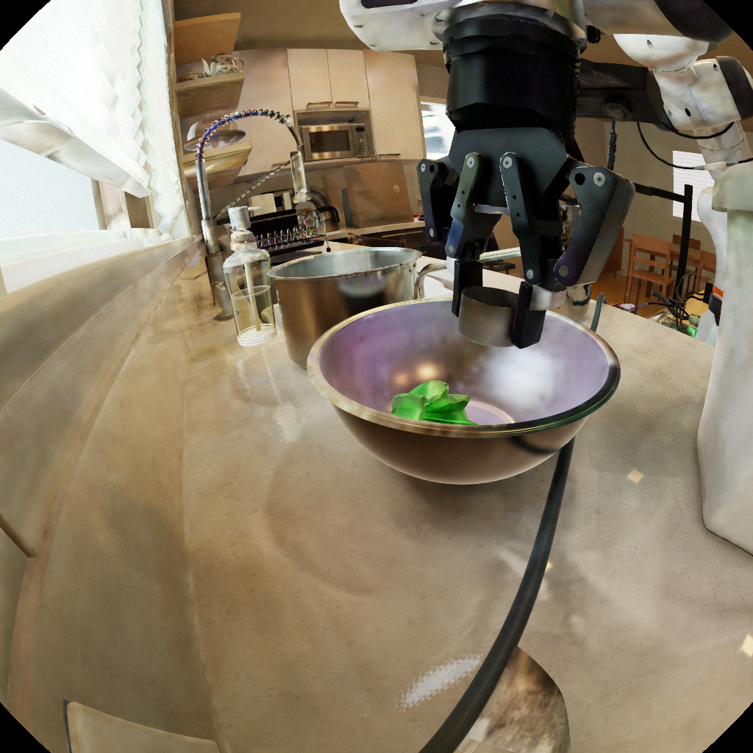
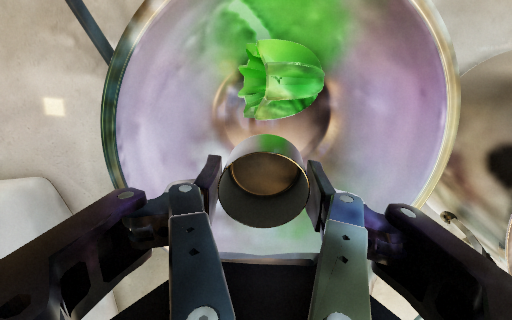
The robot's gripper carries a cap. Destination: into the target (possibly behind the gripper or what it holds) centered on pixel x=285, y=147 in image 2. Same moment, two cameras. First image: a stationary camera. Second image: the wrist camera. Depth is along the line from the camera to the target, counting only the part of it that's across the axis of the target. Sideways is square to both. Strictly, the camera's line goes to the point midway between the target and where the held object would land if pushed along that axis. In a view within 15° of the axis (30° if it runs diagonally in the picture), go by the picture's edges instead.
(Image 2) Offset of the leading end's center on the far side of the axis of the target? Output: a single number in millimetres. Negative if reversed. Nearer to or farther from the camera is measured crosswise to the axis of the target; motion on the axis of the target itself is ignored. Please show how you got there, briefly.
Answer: Image 2: leading end at [264, 167], target at [285, 147]
Image 1: leading end at [489, 334], target at [465, 341]
Let g be the gap along the axis, d the offset away from image 2's camera, and s the offset to the right in image 2
s ≈ -14.7 mm
In image 2 it looks 3.8 mm out along the axis: 0.34 g + 0.93 d + 0.13 s = 3.8
In image 1 it looks 4.5 mm out along the axis: 0.92 g + 0.38 d + 0.14 s = 4.5
Solving: g = 5.4 mm, d = 4.2 mm
Answer: +4.2
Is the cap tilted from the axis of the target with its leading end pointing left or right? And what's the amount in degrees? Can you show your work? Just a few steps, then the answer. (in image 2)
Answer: Leading end at [264, 167]
20 mm back along its center line: [265, 186]
If it were straight, that would be at [269, 182]
The difference has a component of 5.1 px left
At about 2.05 px/mm, that's 5.1 / 2.05 = 2.5 mm
Its tail end leans asin(2.5 / 20) = 7° that way, so its leading end points right
Answer: Right, 7°
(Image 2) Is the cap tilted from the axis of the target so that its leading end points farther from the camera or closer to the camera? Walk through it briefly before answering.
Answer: Leading end at [264, 167]
20 mm back along its center line: [265, 186]
If it were straight, that would be at [269, 182]
The difference has a component of 2.1 px farther from the camera
At about 1.86 px/mm, that's 2.1 / 1.86 = 1.1 mm
Its tail end leans asin(1.1 / 20) = 3° that way, so its leading end points closer to the camera
Answer: Closer
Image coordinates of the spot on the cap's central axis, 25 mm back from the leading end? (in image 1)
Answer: [495, 296]
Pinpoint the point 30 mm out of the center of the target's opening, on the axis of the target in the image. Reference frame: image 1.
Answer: [465, 296]
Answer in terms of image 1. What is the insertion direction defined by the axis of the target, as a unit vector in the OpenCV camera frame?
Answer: [0.10, 0.87, 0.48]
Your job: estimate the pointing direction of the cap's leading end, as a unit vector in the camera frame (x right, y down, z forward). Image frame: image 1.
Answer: [-0.03, 0.86, 0.50]
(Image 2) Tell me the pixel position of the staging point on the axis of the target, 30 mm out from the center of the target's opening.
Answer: [296, 166]
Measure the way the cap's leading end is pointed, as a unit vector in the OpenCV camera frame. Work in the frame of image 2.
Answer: [0.02, -0.43, 0.90]
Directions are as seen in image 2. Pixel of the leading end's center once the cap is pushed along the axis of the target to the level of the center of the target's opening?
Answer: [263, 163]
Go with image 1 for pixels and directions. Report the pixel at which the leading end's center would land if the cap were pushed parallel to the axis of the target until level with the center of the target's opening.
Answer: [488, 342]
